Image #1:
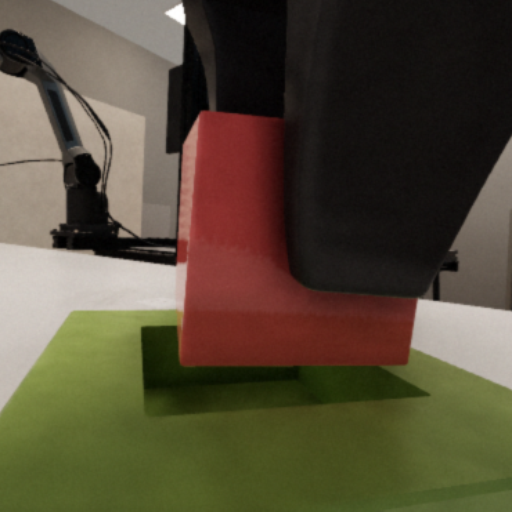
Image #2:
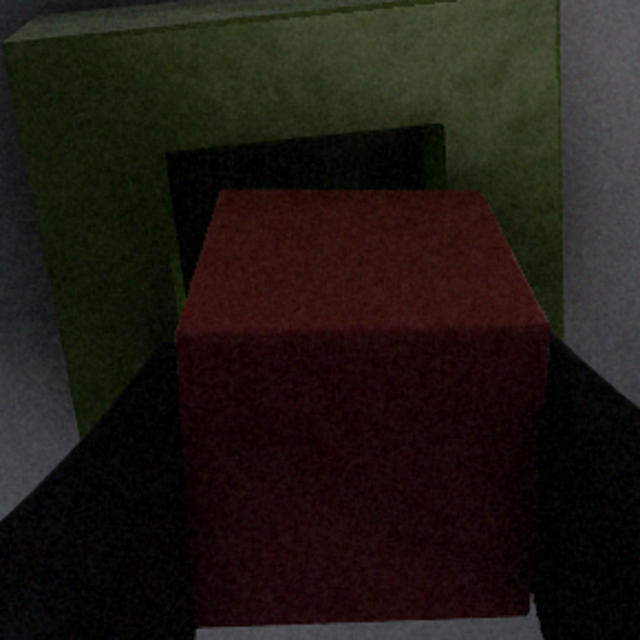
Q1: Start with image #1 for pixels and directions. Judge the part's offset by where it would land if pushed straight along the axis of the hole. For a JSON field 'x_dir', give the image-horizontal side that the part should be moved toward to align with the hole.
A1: left

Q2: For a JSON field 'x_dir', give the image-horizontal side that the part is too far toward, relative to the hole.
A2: right

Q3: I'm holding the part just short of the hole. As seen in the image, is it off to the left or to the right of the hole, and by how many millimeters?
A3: To the right, 3 mm

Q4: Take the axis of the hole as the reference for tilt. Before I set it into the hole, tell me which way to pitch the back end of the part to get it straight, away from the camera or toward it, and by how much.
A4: Away from the camera by 6.6°

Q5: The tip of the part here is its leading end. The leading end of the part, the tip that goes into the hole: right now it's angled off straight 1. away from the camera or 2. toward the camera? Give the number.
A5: 1

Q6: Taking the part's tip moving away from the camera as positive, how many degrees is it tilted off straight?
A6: 6.6°

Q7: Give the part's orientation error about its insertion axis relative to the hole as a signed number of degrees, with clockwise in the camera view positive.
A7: 4.7°

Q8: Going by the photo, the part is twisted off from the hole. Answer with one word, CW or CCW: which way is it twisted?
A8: CW

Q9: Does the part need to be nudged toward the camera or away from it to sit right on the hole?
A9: Toward it

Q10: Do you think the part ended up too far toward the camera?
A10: No

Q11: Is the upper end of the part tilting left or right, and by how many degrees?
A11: Right, 2.5 degrees

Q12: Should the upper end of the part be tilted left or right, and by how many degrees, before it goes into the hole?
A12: Left, 2.5 degrees

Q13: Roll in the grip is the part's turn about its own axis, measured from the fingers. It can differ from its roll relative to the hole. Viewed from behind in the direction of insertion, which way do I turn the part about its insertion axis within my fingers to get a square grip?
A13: Anticlockwise

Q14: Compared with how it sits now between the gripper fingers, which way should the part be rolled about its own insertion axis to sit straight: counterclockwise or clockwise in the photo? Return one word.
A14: counterclockwise
